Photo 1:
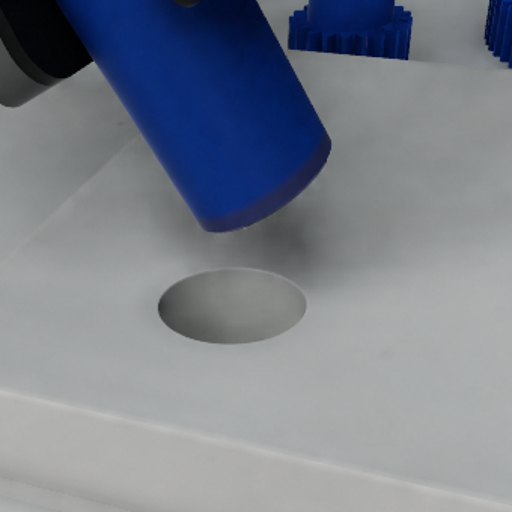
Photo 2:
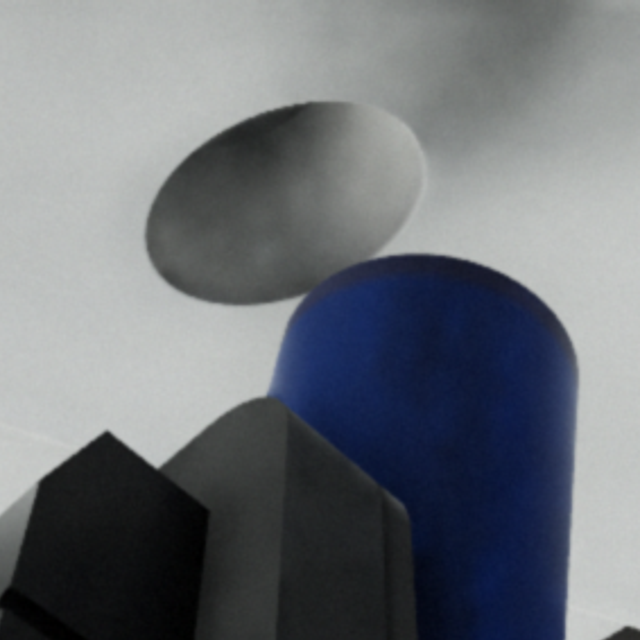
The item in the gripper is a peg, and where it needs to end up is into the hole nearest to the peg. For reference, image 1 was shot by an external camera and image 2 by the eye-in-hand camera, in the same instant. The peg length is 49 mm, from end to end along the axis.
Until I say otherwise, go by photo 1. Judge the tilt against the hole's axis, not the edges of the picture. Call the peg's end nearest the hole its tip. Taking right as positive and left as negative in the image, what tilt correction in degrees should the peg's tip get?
-30°
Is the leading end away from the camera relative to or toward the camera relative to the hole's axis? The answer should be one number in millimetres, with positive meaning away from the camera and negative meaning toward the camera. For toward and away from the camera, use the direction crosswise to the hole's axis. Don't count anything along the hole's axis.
+2.0
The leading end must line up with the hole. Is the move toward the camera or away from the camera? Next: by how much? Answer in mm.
toward, 2.0 mm
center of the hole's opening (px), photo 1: [232, 303]
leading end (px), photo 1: [265, 185]
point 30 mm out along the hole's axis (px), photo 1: [232, 25]
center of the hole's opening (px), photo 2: [287, 211]
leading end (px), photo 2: [428, 369]
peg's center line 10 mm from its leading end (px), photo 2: [406, 499]
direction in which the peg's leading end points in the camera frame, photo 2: [0.17, -0.69, 0.71]
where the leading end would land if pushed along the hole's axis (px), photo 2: [353, 195]
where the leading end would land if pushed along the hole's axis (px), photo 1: [262, 294]
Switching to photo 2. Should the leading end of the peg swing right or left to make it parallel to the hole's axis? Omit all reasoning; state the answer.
left
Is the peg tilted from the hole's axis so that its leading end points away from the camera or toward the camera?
away
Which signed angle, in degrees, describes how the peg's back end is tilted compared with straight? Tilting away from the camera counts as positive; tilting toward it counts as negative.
-22°
